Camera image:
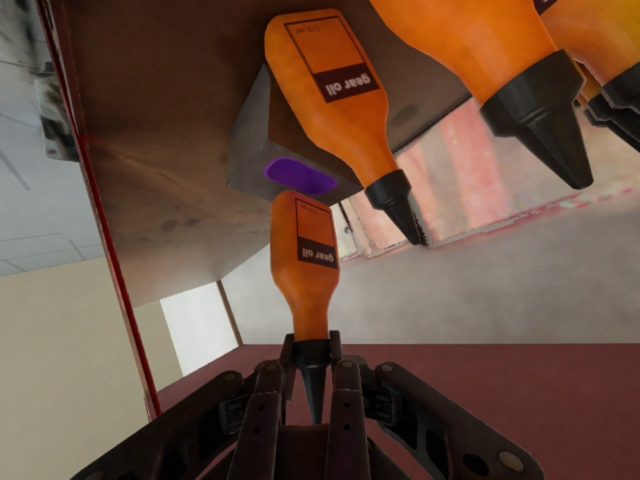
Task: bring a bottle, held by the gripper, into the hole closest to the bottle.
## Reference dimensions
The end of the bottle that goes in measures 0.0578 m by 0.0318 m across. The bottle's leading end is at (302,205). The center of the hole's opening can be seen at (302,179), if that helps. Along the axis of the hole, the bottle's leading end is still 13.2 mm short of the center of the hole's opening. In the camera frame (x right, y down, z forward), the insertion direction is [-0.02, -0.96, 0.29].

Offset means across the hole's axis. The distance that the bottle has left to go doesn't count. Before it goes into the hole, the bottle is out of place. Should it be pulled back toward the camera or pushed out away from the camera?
Pulled back
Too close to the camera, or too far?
Too far.
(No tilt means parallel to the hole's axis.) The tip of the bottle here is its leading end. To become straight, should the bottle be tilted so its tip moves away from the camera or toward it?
It should be tilted so its tip moves toward the camera.
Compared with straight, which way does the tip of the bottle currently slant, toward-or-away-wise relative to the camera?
Away from the camera
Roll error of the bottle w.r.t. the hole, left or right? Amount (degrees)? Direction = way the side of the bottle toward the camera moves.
2° left
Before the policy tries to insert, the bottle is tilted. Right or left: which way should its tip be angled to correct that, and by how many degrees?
Right, 3 degrees
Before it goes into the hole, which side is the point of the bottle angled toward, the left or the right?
It's angled toward the left.
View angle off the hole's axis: 58°
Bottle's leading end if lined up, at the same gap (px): (302,193)
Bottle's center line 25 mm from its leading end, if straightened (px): (302,231)
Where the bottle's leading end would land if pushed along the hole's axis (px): (302,193)
